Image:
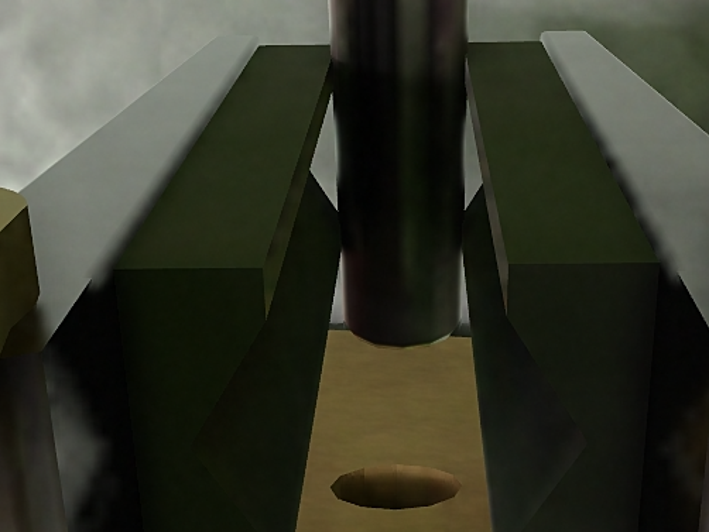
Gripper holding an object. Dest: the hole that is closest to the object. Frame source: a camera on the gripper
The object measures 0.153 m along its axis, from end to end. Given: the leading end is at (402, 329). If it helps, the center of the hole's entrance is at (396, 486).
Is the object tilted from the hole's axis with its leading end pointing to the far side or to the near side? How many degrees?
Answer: far side, 15°

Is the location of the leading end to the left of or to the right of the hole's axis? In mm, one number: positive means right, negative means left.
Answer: 0.9

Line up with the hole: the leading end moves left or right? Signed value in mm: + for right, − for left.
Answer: -0.9

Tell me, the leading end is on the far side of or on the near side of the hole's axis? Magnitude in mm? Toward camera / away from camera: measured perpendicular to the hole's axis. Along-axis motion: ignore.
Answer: far side, 1.7 mm

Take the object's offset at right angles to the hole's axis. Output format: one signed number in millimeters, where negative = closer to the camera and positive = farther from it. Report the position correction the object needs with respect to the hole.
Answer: -1.7

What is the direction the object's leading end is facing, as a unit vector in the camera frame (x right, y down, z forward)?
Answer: [0.02, 0.78, 0.62]

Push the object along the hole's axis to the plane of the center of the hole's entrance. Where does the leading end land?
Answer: (403, 479)
